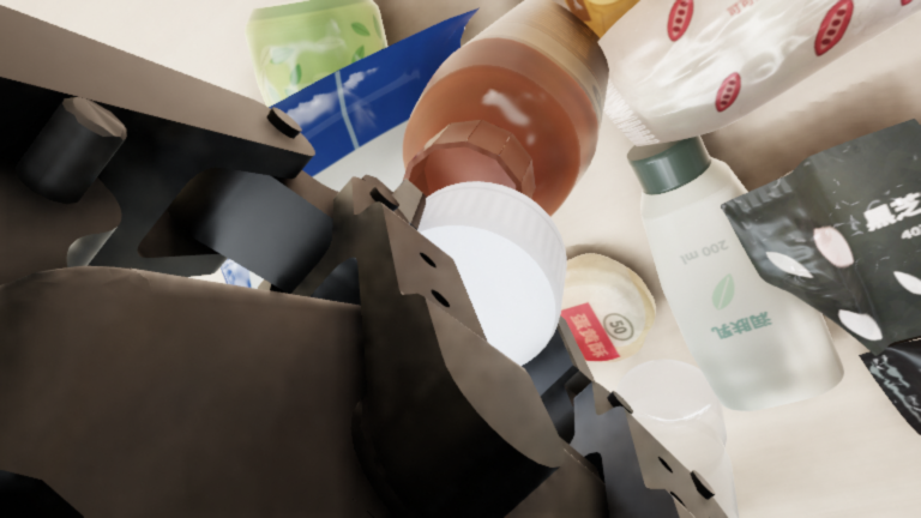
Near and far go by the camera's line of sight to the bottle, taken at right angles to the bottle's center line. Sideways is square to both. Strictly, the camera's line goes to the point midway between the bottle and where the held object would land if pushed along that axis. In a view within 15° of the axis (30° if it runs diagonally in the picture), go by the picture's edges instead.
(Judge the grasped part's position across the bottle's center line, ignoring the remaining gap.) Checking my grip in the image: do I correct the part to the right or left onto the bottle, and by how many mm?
Left, 10.7 mm
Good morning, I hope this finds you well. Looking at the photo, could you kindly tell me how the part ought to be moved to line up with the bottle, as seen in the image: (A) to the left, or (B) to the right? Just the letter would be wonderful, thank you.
A
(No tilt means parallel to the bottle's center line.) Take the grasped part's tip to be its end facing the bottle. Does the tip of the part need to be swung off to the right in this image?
Yes.
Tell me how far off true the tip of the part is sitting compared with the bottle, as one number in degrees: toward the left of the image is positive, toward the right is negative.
2°
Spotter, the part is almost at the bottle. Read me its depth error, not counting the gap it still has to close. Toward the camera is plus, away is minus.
-1.1 mm
